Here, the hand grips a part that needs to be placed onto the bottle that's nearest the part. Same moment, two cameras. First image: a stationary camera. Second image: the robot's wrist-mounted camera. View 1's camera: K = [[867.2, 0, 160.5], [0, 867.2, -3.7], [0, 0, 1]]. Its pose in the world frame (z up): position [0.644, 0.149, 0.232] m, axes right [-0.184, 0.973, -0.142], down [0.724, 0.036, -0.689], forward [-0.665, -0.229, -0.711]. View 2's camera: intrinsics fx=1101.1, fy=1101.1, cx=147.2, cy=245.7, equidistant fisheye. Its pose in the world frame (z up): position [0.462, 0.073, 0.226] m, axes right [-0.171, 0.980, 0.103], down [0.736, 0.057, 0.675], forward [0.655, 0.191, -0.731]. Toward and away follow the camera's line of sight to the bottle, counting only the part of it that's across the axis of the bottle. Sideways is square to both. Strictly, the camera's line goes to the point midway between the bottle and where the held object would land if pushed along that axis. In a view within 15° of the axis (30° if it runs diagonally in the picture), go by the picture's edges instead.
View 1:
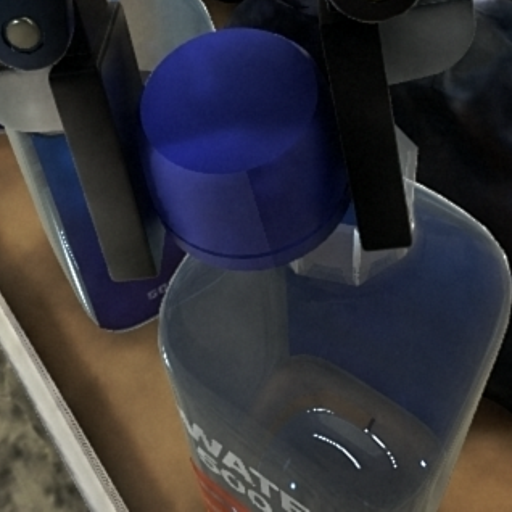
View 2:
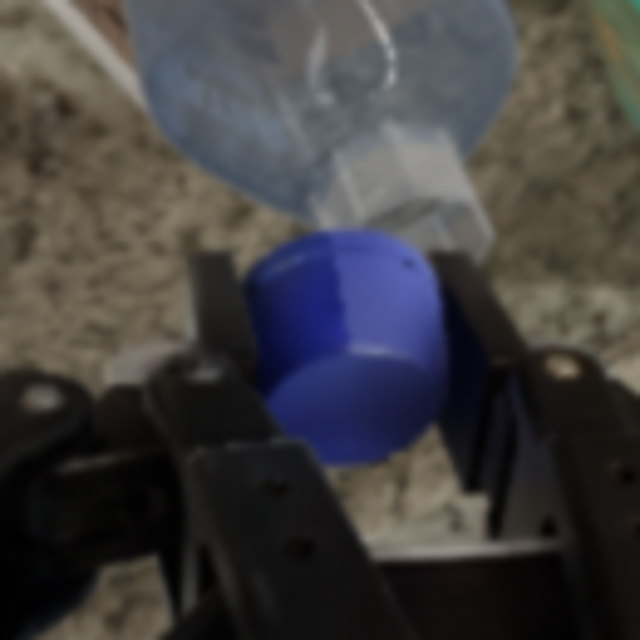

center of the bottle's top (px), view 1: (337, 161)
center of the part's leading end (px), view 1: (252, 178)
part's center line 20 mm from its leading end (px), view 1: (228, 102)
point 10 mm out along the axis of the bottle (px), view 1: (337, 126)
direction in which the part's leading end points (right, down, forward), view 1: [0.24, 0.68, 0.69]
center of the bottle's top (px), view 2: (416, 252)
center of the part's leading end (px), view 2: (333, 302)
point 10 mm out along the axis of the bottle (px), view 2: (434, 298)
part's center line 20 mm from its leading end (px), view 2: (350, 404)
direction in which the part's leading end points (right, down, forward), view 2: [0.00, -0.68, 0.74]
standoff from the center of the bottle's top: 4 mm
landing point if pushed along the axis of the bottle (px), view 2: (327, 281)
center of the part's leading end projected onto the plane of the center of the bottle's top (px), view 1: (254, 193)

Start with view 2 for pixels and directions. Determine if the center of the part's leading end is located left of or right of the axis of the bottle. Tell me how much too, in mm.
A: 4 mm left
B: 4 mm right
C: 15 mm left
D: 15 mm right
C

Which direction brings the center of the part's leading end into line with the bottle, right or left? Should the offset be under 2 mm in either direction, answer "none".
right

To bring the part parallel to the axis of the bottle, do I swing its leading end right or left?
left

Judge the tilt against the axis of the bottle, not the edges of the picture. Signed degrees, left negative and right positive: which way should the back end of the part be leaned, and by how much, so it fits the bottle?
+5°

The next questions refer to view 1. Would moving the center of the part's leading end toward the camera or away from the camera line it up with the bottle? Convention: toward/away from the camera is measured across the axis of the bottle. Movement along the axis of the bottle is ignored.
away

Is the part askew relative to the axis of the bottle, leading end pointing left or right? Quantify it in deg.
right, 6 degrees

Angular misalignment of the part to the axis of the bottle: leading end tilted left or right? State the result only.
right
